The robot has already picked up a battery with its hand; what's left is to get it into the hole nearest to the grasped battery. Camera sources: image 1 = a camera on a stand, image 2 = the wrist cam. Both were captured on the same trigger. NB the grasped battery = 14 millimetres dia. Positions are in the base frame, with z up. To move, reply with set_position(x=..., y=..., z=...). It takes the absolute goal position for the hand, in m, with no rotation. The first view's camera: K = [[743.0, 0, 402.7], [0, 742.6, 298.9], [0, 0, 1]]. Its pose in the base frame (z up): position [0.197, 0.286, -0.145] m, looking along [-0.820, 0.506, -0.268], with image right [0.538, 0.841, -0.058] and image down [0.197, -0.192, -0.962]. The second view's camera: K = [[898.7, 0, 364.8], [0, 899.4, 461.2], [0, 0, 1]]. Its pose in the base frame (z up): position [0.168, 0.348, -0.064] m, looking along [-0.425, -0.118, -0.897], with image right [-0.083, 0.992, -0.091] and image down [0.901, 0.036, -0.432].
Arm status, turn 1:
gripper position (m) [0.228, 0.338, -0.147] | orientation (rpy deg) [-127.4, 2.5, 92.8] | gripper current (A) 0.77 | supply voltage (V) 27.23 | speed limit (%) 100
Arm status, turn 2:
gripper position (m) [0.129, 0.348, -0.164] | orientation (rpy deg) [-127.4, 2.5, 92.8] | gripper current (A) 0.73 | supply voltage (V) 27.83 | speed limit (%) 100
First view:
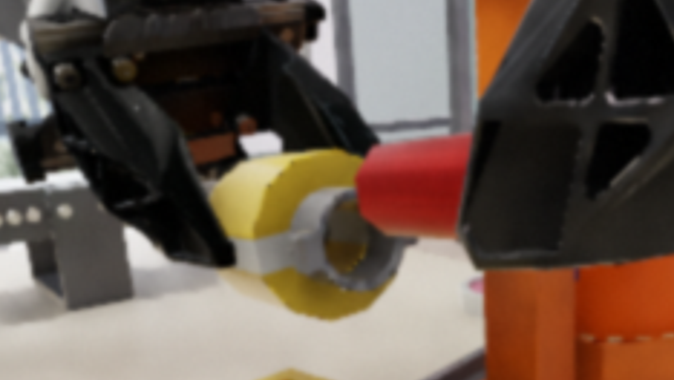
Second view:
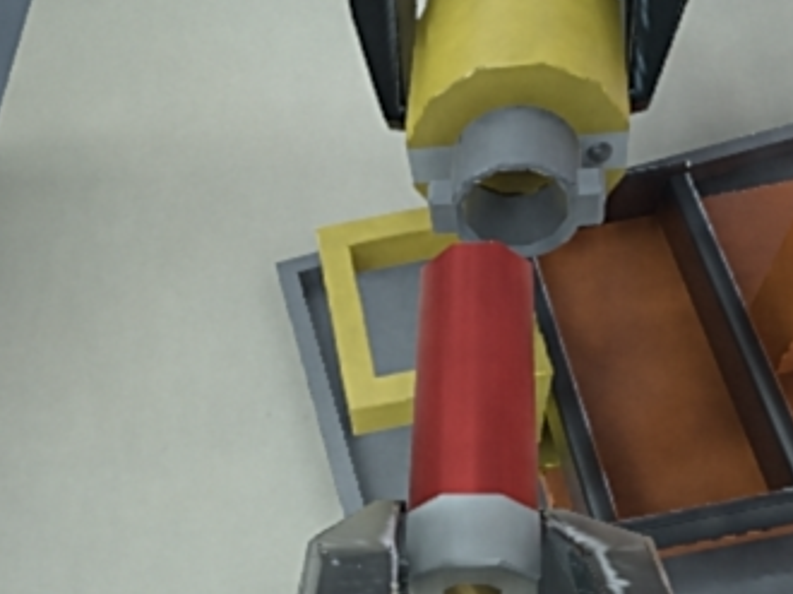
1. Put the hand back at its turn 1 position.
set_position(x=0.228, y=0.338, z=-0.147)
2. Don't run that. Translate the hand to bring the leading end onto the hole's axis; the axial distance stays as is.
set_position(x=0.130, y=0.353, z=-0.174)
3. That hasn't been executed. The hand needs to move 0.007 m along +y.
set_position(x=0.129, y=0.355, z=-0.164)
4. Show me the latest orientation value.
[-127.4, 2.5, 92.8]
